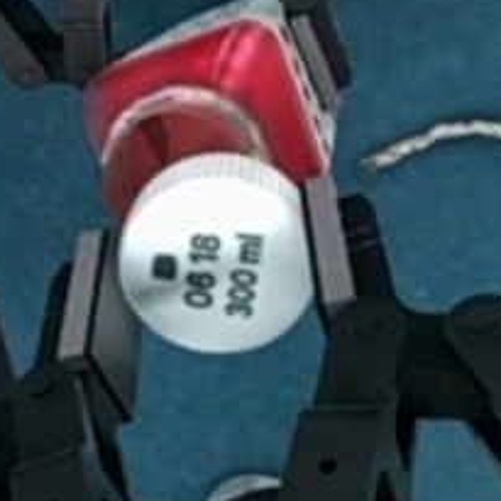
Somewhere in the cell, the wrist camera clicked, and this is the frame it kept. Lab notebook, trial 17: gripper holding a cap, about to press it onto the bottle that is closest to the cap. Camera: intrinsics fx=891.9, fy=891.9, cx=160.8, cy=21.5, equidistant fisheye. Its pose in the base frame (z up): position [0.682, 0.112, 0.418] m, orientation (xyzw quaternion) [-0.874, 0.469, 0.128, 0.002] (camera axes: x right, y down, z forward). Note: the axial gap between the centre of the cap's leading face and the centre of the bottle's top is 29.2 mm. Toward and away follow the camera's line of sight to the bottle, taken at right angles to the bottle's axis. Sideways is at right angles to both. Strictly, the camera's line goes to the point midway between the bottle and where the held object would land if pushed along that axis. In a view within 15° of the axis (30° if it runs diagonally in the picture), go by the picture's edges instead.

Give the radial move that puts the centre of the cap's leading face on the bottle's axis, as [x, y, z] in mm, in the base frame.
[-2.9, 15.3, 0.0]
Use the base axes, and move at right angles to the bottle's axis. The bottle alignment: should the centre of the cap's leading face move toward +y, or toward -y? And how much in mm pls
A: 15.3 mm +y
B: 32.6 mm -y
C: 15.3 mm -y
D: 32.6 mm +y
A
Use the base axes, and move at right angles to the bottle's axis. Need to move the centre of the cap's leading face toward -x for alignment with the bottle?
Yes
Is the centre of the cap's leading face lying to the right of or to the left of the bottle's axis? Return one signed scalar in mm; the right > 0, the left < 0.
15.4
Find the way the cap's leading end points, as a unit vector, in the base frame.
[0.03, 0.12, -0.99]
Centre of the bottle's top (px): [185, 169]
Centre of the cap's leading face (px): [222, 235]
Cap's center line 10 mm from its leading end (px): [219, 256]
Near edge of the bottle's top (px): [226, 97]
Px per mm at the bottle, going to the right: 4.0
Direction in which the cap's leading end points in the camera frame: [0.14, -0.21, 0.97]
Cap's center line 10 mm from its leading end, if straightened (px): [214, 252]
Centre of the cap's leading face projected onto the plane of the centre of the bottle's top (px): [241, 195]
